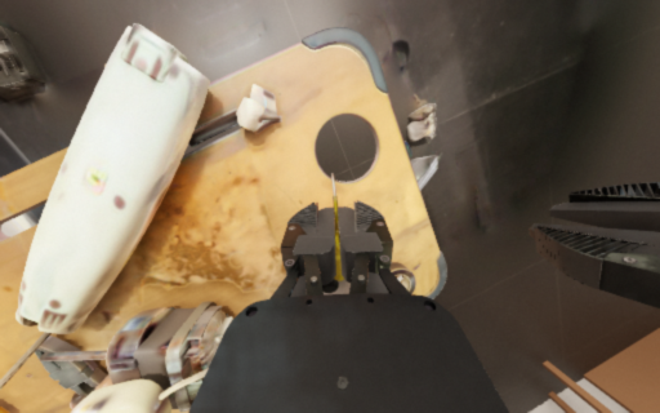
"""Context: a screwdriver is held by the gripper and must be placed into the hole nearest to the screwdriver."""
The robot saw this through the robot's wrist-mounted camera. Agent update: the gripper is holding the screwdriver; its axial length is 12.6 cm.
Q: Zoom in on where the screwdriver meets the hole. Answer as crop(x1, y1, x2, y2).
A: crop(290, 220, 420, 350)
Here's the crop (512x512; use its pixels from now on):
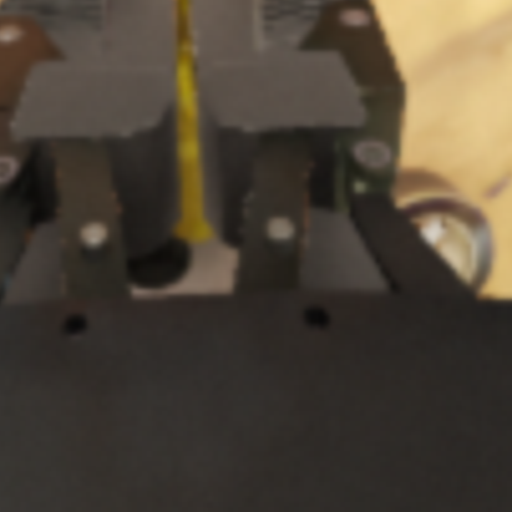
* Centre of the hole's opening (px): (154, 256)
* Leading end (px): (196, 222)
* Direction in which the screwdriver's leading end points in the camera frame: [0.07, 0.91, 0.41]
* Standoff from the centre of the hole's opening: 0.22 cm
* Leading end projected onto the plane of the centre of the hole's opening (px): (196, 226)
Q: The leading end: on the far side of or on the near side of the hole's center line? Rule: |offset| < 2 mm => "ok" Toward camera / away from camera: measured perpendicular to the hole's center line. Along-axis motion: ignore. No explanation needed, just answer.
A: Far side
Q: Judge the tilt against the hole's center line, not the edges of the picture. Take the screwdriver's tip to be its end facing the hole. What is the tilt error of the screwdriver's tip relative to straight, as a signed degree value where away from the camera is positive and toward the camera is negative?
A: -7°
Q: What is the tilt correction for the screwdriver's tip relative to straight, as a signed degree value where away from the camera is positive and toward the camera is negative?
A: +7°
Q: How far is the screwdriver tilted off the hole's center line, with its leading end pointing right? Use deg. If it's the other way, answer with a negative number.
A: -1
